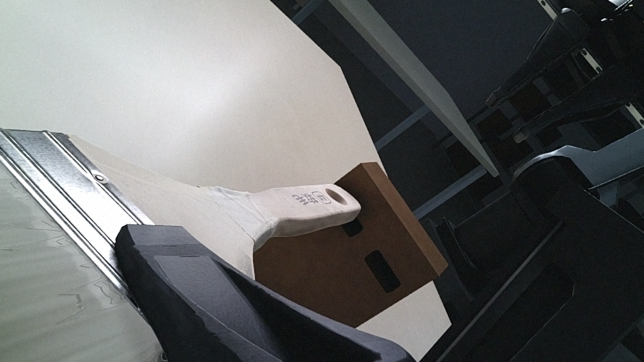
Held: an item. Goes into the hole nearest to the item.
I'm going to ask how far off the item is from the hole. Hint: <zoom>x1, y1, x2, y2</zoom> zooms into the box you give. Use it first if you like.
<zoom>290, 120, 420, 250</zoom>
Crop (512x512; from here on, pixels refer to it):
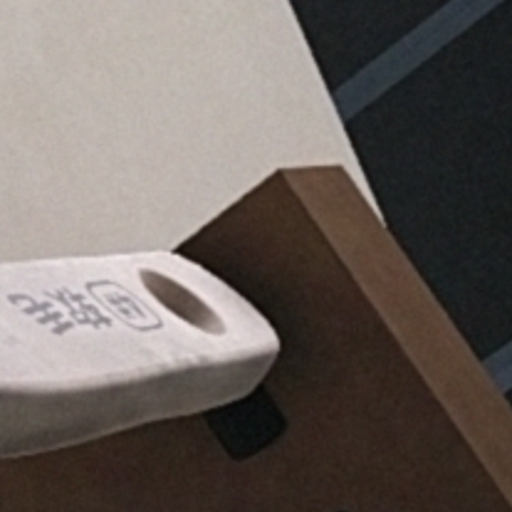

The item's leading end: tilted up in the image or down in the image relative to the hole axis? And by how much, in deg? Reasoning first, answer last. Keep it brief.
Leading end at (222, 319)
50 mm back along its center line: (82, 347)
If it were straight, that would be at (82, 355)
The difference has a component of 7.3 px up in the image
At about 8.0 px/mm, that's 7.3 / 8.0 = 0.9 mm
Its rear end leans asin(0.9 / 50) = 1° that way, so its leading end points down in the image
=> down, 1°

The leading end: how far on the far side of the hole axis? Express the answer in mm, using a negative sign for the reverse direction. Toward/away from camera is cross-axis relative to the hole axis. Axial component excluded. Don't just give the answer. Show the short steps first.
Leading end at (222, 319), hole at (217, 378)
Gap along the axis ≈ 5.2 mm
Pushed straight in, it lands at (235, 316)
Its miss has a component of 33.8 px closer to the camera
Scale that way ≈ 6.2 px/mm
Offset = 33.8 / 6.2 = 5.5 mm
=> -5.5

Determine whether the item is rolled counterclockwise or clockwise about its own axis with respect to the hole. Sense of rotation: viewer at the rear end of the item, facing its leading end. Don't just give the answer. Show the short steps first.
Across its leading end, its midline runs from (191, 293) to (254, 346)
Matched to the hole, that would run from (199, 284) to (246, 354)
So it's rolled about 17° counterclockwise
=> counterclockwise

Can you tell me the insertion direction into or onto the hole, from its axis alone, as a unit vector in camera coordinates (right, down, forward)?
[0.40, -0.05, 0.92]

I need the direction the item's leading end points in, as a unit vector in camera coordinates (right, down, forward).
[0.40, -0.03, 0.92]

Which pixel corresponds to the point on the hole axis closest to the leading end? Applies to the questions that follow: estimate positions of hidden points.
(205, 382)
